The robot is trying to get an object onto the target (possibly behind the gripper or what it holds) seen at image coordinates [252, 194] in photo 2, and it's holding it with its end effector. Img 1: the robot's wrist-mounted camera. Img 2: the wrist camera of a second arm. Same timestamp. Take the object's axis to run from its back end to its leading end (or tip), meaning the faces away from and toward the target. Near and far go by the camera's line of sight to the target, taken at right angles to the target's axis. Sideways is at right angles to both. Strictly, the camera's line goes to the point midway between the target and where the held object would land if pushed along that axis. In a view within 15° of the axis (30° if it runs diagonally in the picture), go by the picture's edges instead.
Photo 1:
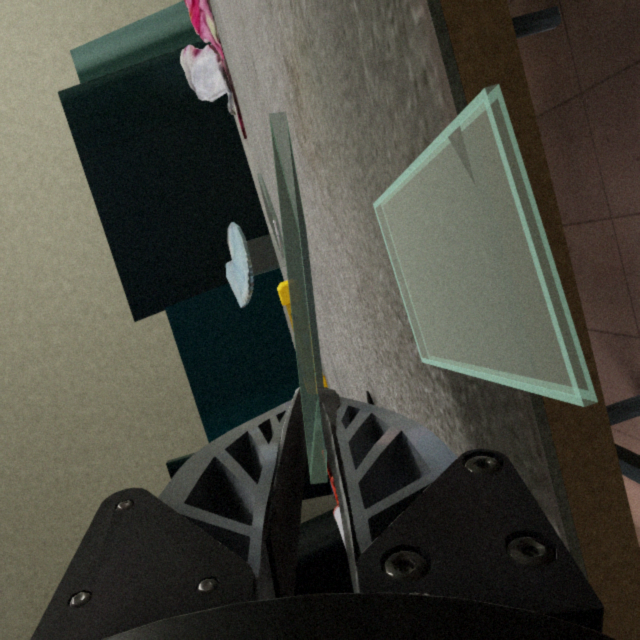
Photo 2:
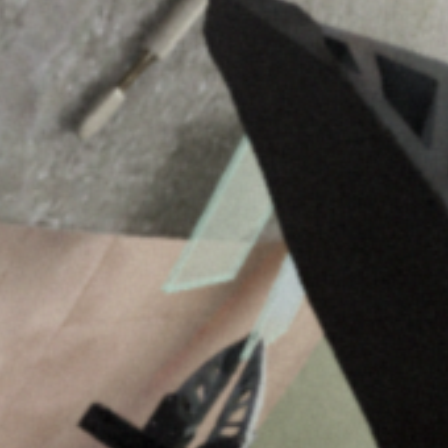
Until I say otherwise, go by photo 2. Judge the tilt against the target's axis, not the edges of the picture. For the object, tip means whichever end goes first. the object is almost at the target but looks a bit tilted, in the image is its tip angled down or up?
its tip is angled down.
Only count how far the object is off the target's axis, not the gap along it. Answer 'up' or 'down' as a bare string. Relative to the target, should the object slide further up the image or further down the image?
up
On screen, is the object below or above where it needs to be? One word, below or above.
below
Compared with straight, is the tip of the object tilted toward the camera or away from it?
The tip is tilted 9° toward the camera.
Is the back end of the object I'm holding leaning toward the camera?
No.
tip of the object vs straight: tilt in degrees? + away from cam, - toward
-9°
